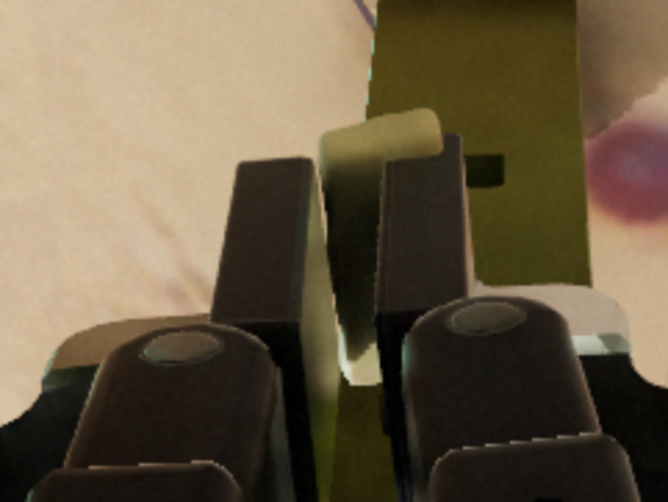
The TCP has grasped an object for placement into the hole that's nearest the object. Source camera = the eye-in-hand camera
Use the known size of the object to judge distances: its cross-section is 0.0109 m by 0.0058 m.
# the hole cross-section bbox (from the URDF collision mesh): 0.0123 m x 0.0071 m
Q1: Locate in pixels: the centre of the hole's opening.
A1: (441, 416)
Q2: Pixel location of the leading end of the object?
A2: (395, 373)
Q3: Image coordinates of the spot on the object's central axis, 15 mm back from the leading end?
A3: (386, 242)
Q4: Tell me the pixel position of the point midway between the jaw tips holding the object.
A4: (362, 263)
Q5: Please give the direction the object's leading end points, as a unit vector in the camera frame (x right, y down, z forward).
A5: [-0.01, 0.81, 0.59]
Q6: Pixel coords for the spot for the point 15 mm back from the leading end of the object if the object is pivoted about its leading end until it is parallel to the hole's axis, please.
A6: (388, 240)
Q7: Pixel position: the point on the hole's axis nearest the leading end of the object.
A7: (439, 371)
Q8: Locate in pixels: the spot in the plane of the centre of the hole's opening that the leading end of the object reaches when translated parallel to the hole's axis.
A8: (398, 417)
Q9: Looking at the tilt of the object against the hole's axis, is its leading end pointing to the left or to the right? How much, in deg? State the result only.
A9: right, 1 degree
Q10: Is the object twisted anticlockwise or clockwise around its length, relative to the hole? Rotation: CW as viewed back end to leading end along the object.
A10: anticlockwise
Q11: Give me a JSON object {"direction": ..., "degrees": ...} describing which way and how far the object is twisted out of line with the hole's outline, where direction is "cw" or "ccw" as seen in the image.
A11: {"direction": "ccw", "degrees": 9}
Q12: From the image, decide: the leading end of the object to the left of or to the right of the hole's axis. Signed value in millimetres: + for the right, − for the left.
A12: -4.1
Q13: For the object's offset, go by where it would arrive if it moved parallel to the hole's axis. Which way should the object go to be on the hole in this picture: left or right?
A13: right
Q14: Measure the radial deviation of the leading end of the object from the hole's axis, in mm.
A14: 4.1 mm
